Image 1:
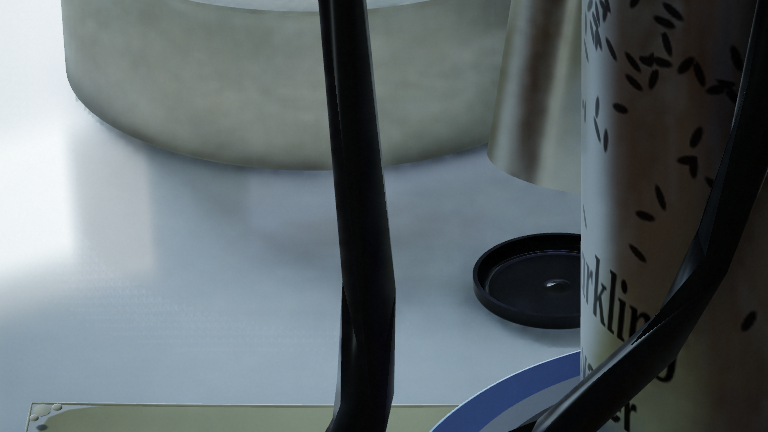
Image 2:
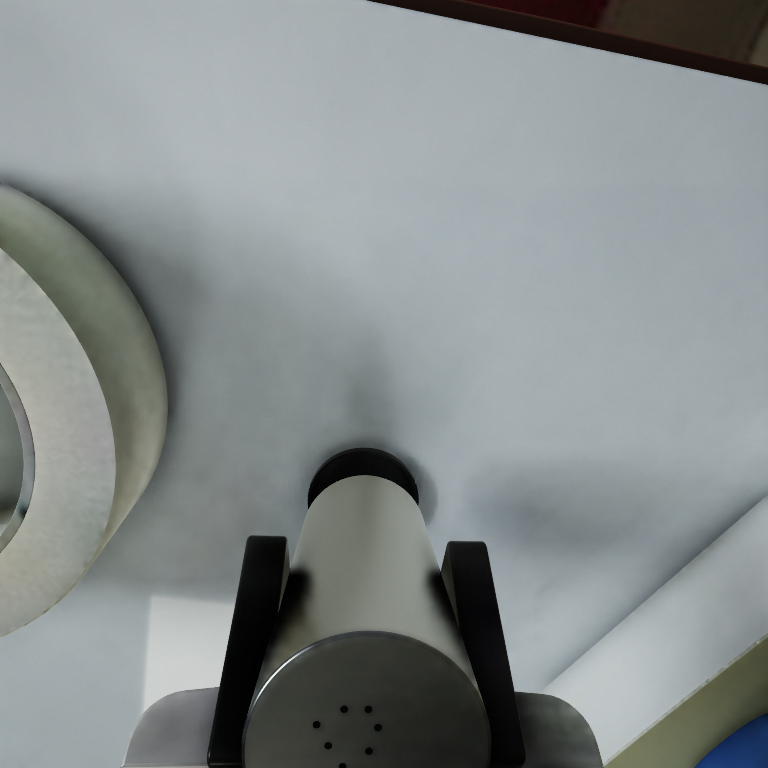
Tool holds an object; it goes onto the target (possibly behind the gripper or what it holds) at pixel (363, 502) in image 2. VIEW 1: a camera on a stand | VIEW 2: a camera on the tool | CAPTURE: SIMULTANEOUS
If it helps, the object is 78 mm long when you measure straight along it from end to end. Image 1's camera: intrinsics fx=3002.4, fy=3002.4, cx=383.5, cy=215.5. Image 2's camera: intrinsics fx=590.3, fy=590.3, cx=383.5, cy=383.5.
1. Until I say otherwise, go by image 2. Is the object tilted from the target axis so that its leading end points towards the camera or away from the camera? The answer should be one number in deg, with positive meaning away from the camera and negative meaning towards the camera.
+12

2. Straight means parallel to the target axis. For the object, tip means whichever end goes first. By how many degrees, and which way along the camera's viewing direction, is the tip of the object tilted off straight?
12° away from the camera
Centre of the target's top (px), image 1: (557, 273)
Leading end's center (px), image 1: (569, 164)
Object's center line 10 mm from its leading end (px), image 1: (577, 115)
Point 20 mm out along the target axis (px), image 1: (557, 181)
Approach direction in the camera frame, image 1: [0.03, 0.88, 0.47]
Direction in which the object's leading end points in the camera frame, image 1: [-0.14, 0.93, 0.34]
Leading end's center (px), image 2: (364, 535)
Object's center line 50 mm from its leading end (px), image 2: (365, 637)
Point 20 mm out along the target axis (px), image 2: (363, 539)
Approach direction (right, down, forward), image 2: [-0.04, -0.31, 0.95]
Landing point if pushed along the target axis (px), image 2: (363, 493)
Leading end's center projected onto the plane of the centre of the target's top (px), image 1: (568, 268)
